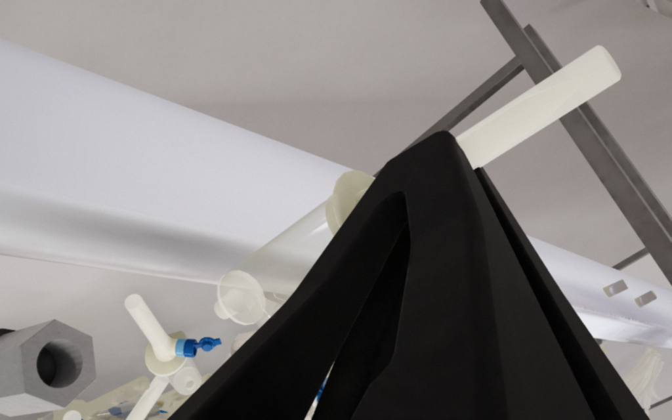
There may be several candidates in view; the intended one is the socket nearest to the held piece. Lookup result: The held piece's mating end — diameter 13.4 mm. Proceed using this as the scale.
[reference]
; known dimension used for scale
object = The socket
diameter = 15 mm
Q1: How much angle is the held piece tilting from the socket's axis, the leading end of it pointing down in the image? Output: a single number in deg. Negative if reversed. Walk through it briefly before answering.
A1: Leading end at (222, 309)
50 mm back along its center line: (377, 210)
If it were straight, that would be at (403, 265)
The difference has a component of 58.8 px up in the image
At about 5.27 px/mm, that's 58.8 / 5.27 = 11.2 mm
Its rear end leans asin(11.2 / 50) = 13° that way, so its leading end points down in the image
So: 13
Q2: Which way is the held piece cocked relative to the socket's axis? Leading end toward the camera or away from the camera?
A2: away
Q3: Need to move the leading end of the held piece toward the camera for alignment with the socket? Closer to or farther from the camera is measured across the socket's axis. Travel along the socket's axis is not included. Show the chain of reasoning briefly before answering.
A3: Leading end at (222, 309), socket at (60, 363)
Gap along the axis ≈ 79.5 mm
Pushed straight in, it lands at (45, 353)
Its miss has a component of 13.3 px toward the camera
Scale that way ≈ 3.15 px/mm
Offset = 13.3 / 3.15 = 4.2 mm
So: no
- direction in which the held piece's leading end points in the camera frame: [-0.69, 0.47, 0.56]
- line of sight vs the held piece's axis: 43°
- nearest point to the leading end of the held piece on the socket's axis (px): (238, 323)
